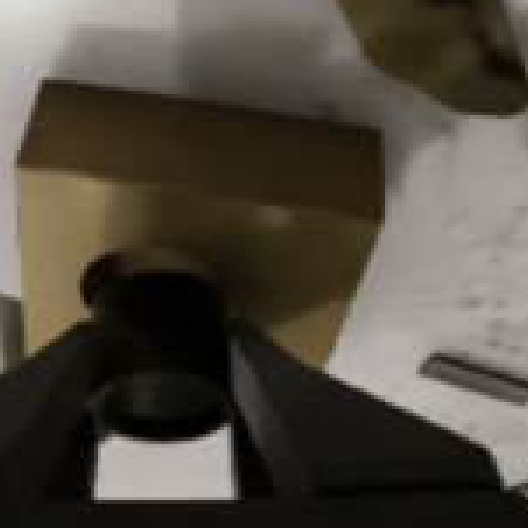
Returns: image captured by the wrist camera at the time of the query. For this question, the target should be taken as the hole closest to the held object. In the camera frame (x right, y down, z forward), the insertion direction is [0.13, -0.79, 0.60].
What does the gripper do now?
Swing the held object's back end 8 degrees left, pivoting on its leading end. Shift the held object 1.7 mm left. Then push it straight in.
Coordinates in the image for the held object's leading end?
[162, 311]
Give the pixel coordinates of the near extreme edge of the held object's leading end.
[169, 268]
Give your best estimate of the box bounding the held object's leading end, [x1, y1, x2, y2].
[91, 268, 232, 349]
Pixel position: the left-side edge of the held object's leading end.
[91, 308]
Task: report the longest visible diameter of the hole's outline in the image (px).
152 px
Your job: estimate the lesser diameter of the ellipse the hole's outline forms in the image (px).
90 px
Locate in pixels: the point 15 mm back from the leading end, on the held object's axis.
[162, 387]
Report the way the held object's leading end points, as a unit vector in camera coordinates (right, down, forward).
[0.00, -0.81, 0.59]
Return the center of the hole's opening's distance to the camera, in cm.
16.6 cm
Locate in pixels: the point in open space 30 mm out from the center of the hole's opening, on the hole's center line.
[129, 451]
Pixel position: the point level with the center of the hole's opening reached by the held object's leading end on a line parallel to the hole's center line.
[164, 299]
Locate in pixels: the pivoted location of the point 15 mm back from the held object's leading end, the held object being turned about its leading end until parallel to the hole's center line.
[150, 386]
